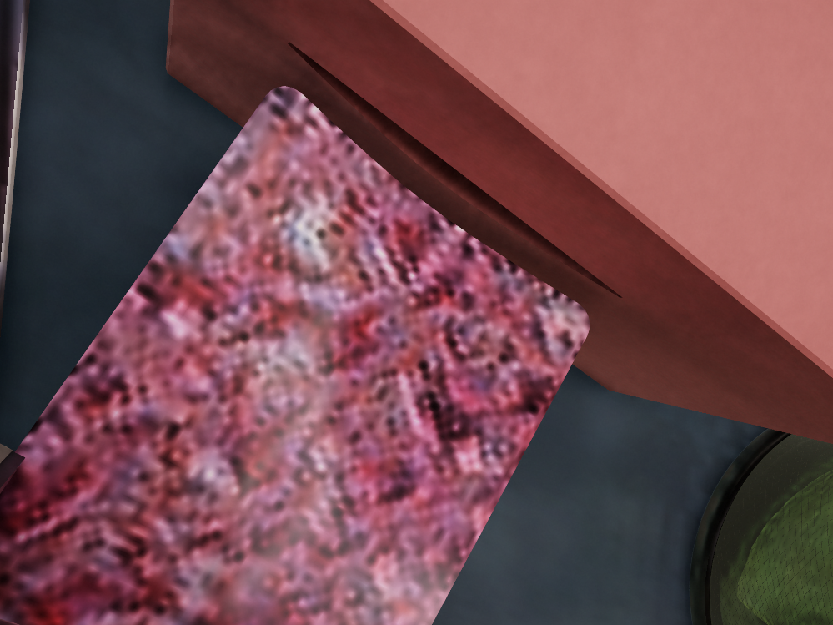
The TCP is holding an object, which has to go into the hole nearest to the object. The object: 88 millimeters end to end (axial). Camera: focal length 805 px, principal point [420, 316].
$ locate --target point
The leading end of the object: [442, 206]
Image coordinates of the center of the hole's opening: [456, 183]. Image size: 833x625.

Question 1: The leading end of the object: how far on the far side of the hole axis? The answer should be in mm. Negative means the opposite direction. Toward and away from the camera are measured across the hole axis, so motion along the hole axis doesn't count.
0
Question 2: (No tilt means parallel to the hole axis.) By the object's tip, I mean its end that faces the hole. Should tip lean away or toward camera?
toward
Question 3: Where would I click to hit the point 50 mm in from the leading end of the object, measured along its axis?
[245, 525]
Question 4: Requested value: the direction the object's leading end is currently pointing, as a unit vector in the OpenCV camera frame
[0.50, -0.84, 0.21]
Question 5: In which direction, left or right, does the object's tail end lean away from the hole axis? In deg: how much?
right, 1°
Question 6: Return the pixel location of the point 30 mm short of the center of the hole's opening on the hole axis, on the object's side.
[341, 364]
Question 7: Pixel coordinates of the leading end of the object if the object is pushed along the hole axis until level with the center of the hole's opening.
[456, 183]
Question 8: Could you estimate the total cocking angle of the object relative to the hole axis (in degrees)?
4°
